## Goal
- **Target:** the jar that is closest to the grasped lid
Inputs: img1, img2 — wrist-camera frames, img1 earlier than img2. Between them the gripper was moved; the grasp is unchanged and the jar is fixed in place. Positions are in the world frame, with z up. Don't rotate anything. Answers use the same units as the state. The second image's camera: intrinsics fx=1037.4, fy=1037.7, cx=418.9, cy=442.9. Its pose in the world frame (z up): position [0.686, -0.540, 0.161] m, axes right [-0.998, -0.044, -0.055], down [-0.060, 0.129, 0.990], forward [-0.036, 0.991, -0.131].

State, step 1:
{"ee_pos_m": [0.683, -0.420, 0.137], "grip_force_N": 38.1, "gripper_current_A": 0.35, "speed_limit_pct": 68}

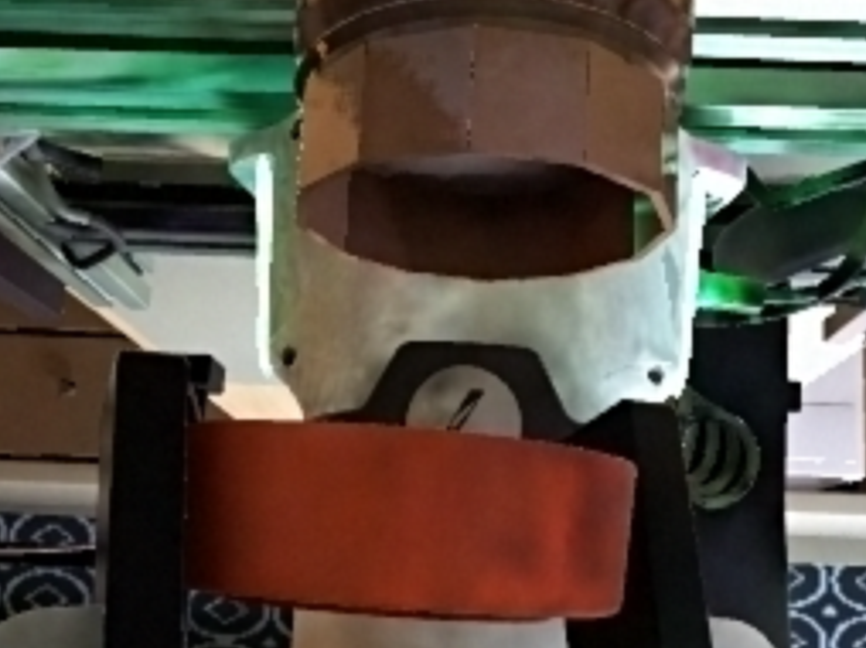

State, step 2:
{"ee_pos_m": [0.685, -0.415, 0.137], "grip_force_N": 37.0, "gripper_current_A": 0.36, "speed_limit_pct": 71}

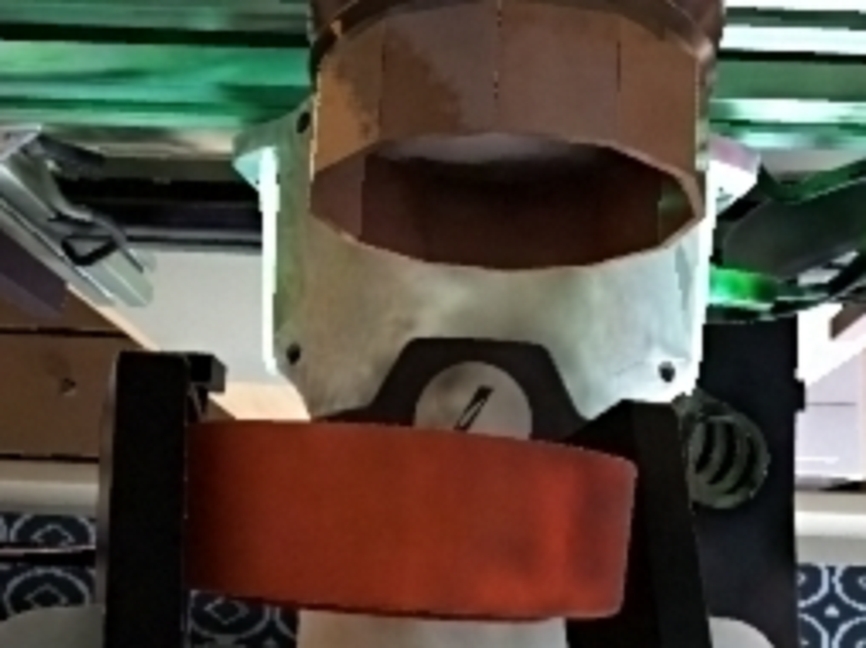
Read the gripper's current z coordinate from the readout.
0.137
